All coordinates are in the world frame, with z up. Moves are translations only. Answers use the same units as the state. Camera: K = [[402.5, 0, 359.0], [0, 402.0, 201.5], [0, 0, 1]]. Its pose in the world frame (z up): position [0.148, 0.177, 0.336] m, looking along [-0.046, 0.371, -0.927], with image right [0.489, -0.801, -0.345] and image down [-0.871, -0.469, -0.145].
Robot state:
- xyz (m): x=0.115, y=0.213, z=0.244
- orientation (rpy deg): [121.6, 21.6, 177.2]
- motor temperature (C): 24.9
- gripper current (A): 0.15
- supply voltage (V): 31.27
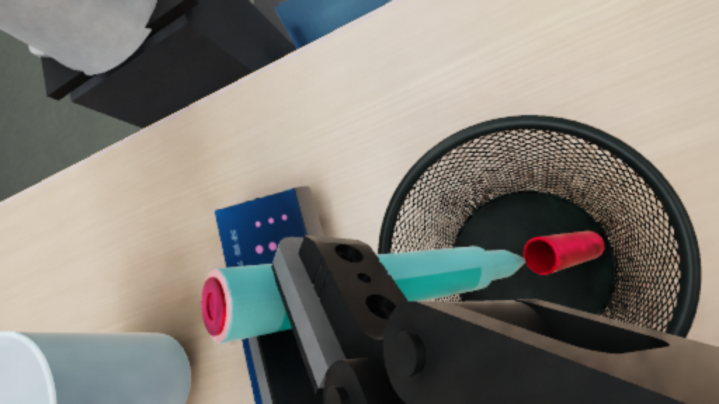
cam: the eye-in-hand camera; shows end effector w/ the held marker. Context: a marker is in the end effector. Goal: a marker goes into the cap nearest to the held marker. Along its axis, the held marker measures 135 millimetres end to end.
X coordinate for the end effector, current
0.115
